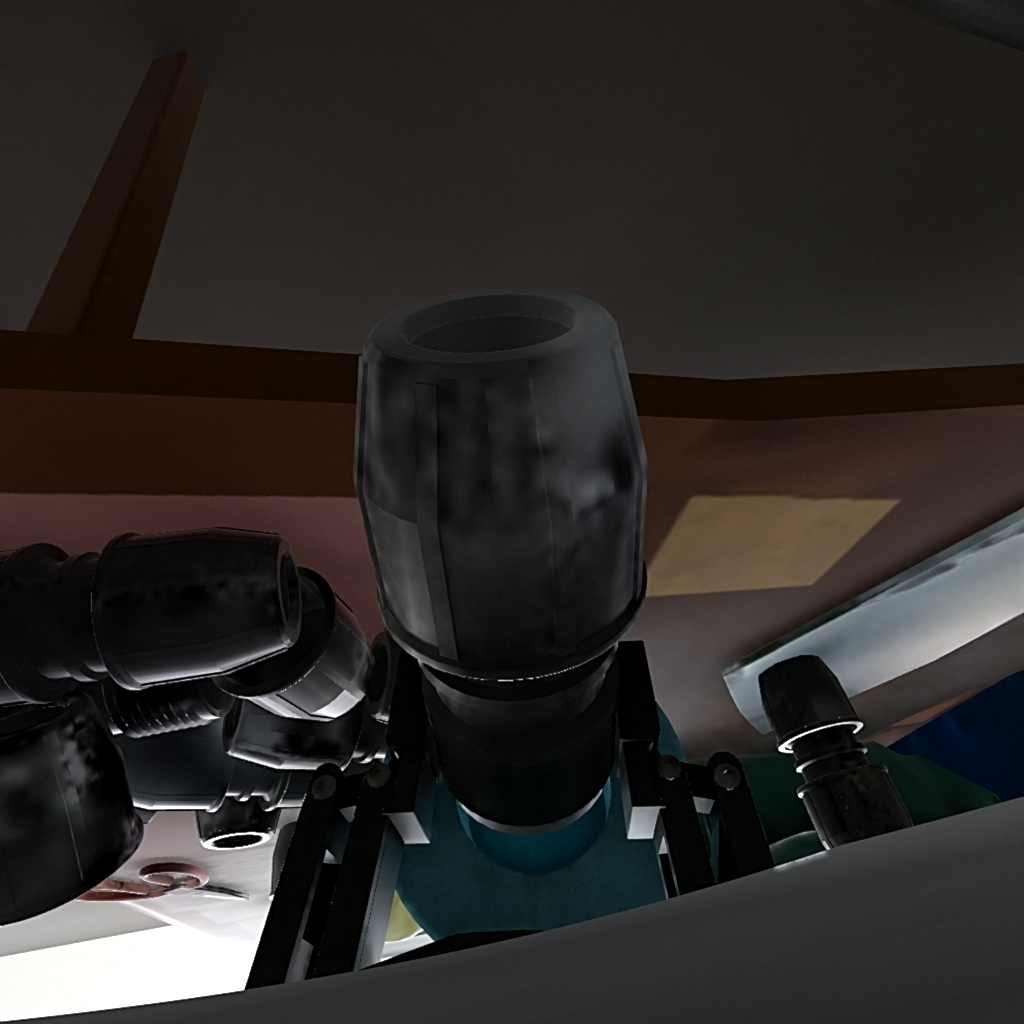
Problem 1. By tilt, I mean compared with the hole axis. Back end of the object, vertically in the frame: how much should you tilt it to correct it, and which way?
19°, down

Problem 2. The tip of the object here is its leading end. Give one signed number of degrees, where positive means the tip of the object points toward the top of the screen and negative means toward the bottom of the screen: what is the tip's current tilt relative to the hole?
-19
